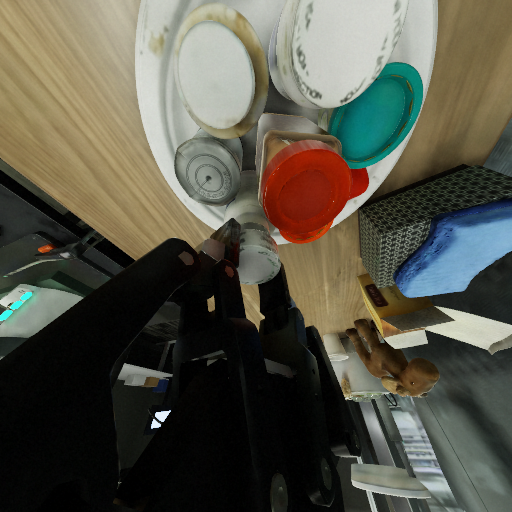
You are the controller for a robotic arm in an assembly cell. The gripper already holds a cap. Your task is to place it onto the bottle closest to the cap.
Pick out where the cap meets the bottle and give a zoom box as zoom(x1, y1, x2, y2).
zoom(200, 180, 300, 280)
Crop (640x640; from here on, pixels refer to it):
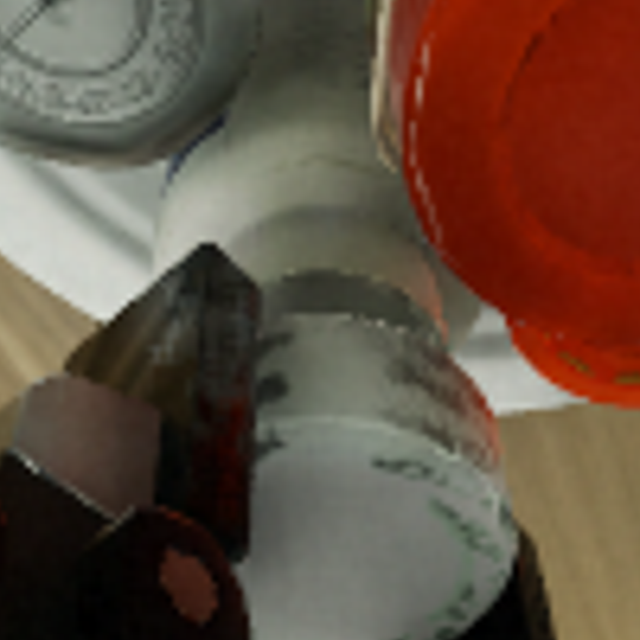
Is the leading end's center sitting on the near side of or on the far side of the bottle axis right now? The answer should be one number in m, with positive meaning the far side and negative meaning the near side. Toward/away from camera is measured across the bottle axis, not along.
-0.003
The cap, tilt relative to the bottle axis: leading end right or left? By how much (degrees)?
Right, 1 degree
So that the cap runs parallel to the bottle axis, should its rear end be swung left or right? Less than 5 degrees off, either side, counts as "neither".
neither
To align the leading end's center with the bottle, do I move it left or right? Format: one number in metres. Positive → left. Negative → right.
0.000
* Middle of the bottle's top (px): (323, 377)
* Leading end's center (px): (324, 443)
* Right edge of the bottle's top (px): (452, 377)
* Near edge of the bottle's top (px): (323, 269)
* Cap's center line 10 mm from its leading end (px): (323, 511)
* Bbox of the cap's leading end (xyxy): [152, 306, 494, 551]
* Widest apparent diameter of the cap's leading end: 344 px
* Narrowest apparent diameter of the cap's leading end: 244 px
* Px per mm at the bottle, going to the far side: 6.3
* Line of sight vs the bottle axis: 40 degrees
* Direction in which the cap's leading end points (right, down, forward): [-0.01, -0.74, 0.68]
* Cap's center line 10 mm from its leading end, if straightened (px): (324, 509)
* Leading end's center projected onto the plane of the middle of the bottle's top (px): (323, 359)
